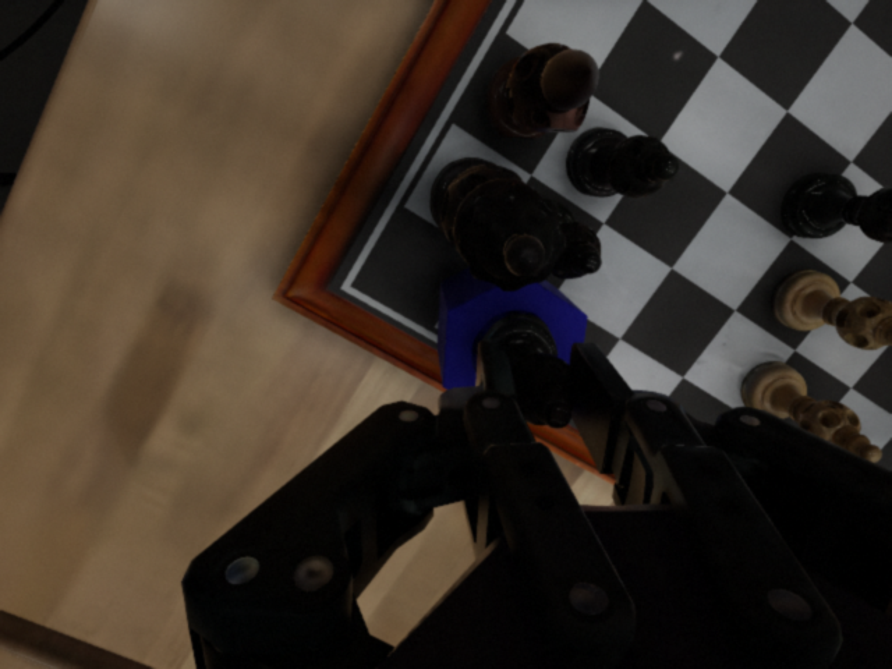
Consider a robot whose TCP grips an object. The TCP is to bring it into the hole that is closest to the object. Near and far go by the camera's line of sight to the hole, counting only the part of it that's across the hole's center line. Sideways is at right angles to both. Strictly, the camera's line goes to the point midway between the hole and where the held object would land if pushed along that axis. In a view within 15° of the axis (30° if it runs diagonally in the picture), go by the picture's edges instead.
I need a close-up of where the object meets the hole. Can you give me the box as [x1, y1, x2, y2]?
[380, 260, 660, 540]
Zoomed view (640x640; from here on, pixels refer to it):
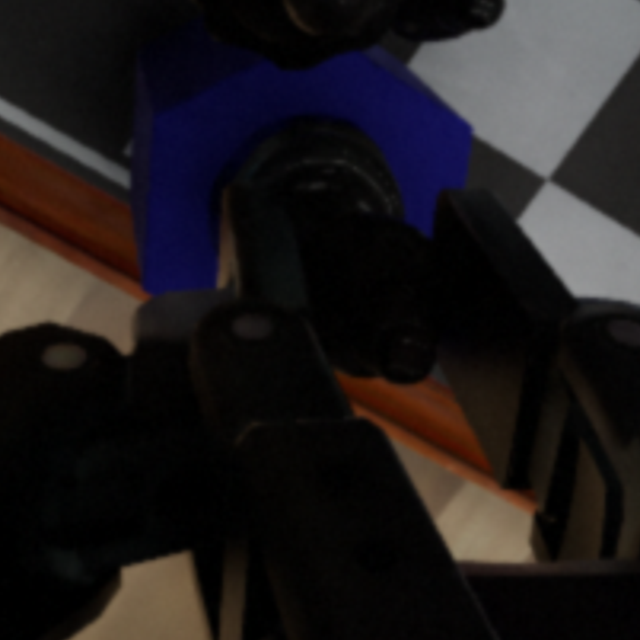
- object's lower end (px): [315, 214]
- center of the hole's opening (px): [306, 210]
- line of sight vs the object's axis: 15.5°
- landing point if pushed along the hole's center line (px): [310, 204]

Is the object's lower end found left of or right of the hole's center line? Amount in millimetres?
right, 1 mm

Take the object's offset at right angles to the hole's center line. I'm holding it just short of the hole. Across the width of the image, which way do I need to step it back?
To the left.

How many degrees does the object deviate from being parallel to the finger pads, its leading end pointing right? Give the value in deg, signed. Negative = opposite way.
1.1

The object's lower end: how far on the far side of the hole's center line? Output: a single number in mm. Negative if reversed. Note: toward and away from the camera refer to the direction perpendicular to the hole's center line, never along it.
-1

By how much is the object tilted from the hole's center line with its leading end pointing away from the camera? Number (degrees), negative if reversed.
7.4

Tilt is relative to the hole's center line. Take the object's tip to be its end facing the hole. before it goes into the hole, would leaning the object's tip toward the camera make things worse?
no
